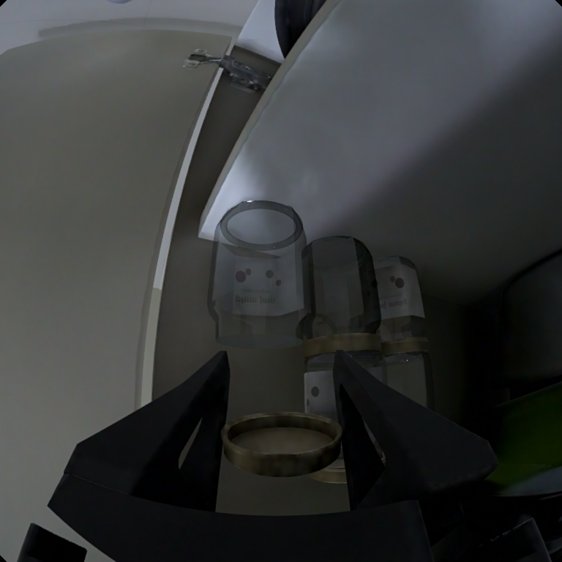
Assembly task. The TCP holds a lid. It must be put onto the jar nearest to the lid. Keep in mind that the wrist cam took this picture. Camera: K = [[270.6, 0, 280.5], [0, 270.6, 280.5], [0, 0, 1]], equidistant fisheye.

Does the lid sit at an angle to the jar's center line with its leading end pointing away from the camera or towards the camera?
Towards

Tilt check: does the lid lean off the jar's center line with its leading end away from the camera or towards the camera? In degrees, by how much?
Towards, 12.9°

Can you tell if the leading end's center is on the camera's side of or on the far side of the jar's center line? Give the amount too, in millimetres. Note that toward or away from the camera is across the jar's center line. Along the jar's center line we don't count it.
Can't tell exactly from this view: somewhere between 23.0 mm to the camera's side and 11.0 mm to the camera's side. A closer look or another angle would help.

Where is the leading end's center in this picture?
[281, 428]

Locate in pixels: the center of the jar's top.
[259, 342]

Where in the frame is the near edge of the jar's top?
[257, 333]

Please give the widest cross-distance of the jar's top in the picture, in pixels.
88 px

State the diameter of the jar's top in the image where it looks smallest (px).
15 px

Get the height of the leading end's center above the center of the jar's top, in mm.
38.2 mm

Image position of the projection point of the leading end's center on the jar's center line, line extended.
[259, 424]
